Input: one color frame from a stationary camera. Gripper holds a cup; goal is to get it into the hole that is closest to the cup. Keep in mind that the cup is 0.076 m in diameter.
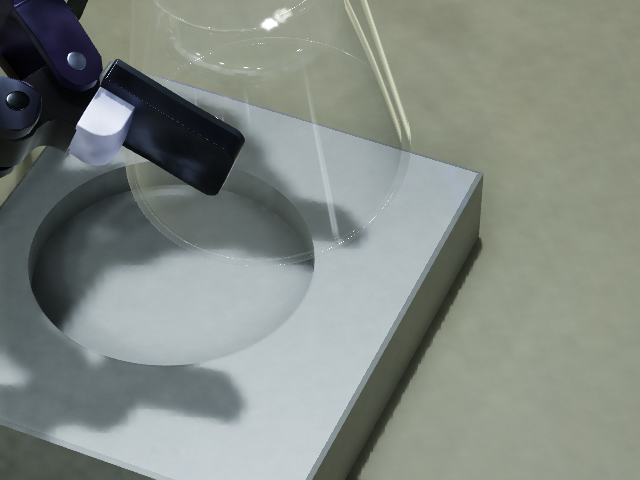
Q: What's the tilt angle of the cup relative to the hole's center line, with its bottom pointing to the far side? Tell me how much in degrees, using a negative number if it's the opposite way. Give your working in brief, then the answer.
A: If it were straight, the cup would be seen about 47° from end-on
It's seen about 37° from end-on
Its upper end leans 47 - 37 = 10° to the near side, so its bottom points to the far side
Answer: 10

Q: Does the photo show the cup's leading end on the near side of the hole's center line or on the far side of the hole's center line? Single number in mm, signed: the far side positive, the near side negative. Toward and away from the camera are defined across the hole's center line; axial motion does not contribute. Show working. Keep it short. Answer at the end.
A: Bottom at (268, 148), hole at (171, 258)
Gap along the axis ≈ 34.3 mm
Pushed straight in, it lands at (269, 239)
Its miss has a component of 15.3 px to the far side
Scale that way ≈ 2.6 px/mm
Offset = 15.3 / 2.6 = 5.9 mm
Answer: 5.9

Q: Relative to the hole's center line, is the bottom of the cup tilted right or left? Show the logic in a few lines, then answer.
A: Bottom at (268, 148)
50 mm back along its center line: (250, 28)
If it were straight, that would be at (266, 3)
The difference has a component of 16.7 px left
At about 4.0 px/mm, that's 16.7 / 4.0 = 4.2 mm
Its upper end leans asin(4.2 / 50) = 5° that way, so its bottom points right
Answer: Right

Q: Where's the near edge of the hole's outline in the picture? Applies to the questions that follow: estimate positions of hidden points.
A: (173, 365)

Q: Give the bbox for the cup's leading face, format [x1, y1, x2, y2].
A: [126, 37, 410, 267]

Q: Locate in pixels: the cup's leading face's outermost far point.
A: (260, 38)

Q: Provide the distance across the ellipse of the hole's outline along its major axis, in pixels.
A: 287

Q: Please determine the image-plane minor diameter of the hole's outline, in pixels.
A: 205

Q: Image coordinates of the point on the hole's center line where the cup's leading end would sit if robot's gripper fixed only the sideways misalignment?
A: (166, 167)

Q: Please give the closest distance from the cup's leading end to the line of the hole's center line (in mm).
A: 27.6
